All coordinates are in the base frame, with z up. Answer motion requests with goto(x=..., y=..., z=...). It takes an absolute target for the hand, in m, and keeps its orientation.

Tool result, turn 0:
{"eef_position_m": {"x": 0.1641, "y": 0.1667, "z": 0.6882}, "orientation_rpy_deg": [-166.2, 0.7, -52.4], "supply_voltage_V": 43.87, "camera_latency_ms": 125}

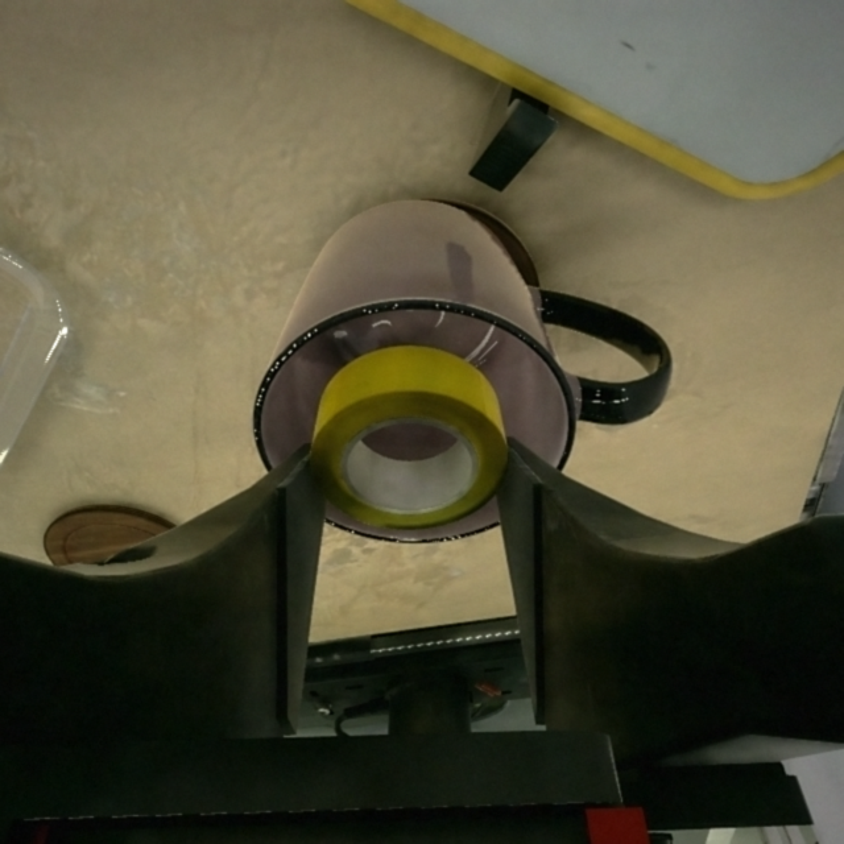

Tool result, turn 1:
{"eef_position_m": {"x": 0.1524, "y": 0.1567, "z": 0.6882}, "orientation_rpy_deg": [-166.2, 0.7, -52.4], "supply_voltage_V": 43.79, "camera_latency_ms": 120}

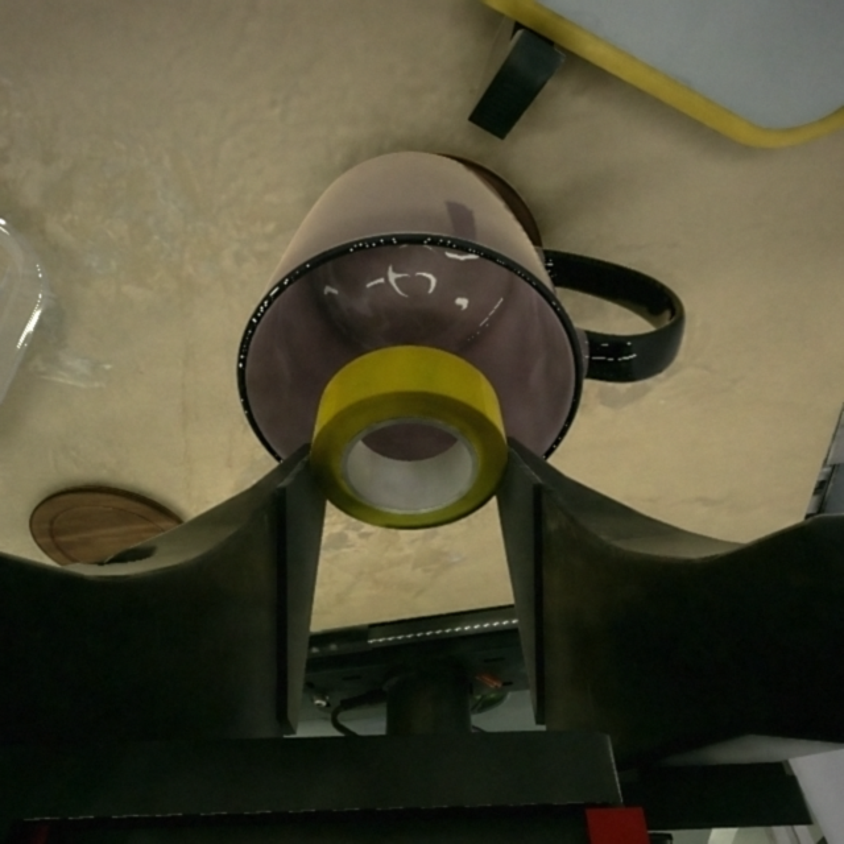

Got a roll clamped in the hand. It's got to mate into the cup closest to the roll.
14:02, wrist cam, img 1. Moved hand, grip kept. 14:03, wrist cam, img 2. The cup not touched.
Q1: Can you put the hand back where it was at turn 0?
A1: goto(x=0.1641, y=0.1667, z=0.6882)
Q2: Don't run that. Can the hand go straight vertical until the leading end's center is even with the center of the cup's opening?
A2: goto(x=0.1524, y=0.1567, z=0.6835)
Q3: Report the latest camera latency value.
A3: 120 ms
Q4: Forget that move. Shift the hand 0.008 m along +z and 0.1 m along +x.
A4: goto(x=0.2524, y=0.1567, z=0.6962)
